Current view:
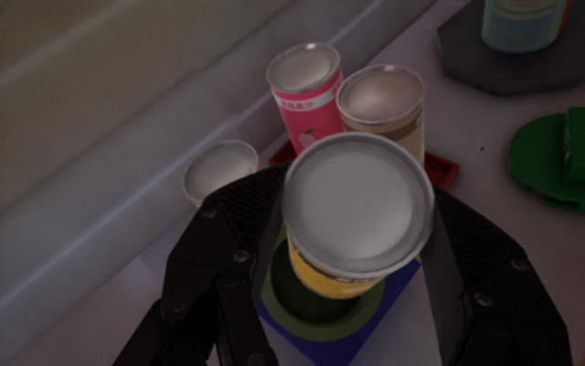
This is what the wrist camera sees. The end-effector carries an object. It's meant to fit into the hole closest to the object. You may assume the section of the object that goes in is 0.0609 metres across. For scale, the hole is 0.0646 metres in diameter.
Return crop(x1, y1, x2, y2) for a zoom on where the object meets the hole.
crop(220, 116, 470, 366)
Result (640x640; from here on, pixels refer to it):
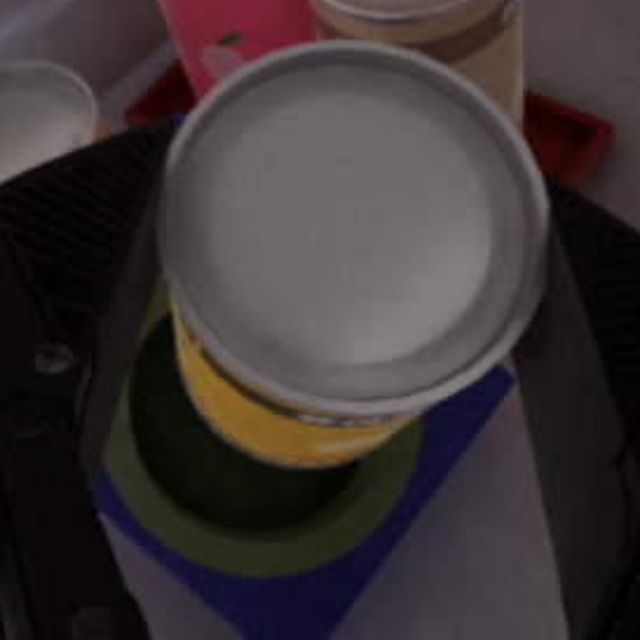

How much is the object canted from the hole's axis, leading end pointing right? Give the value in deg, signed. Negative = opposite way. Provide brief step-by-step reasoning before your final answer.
Leading end at x=302, y=338
50 mm back along its center line: x=323, y=284
If it were straight, that would be at x=336, y=325
The difference has a component of 11.2 px left
At about 5.13 px/mm, that's 11.2 / 5.13 = 2.2 mm
Its back end leans asin(2.2 / 50) = 3° that way, so its leading end points right
Answer: +3

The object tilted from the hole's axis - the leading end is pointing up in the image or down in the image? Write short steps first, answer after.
Leading end at x=302, y=338
50 mm back along its center line: x=323, y=284
If it were straight, that would be at x=336, y=325
The difference has a component of 40.7 px up in the image
At about 5.18 px/mm, that's 40.7 / 5.18 = 7.9 mm
Its back end leans asin(7.9 / 50) = 9° that way, so its leading end points down in the image
Answer: down

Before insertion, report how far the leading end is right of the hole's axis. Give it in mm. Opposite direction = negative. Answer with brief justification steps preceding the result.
Leading end at x=302, y=338, hole at x=259, y=402
Gap along the axis ≈ 5.9 mm
Pushed straight in, it lands at x=298, y=339
Its miss has a component of 40.5 px right
Scale that way ≈ 4.07 px/mm
Offset = 40.5 / 4.07 = 10.0 mm
Answer: +10.0

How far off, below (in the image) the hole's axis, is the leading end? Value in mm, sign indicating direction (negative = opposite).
-15.2

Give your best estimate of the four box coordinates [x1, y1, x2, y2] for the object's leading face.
[175, 217, 429, 469]

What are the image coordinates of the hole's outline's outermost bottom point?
x=261, y=543

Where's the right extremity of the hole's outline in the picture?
x=392, y=402

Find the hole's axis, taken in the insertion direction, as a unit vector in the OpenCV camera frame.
[-0.02, 0.21, 0.98]

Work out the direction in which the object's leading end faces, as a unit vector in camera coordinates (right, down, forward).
[0.02, 0.36, 0.93]
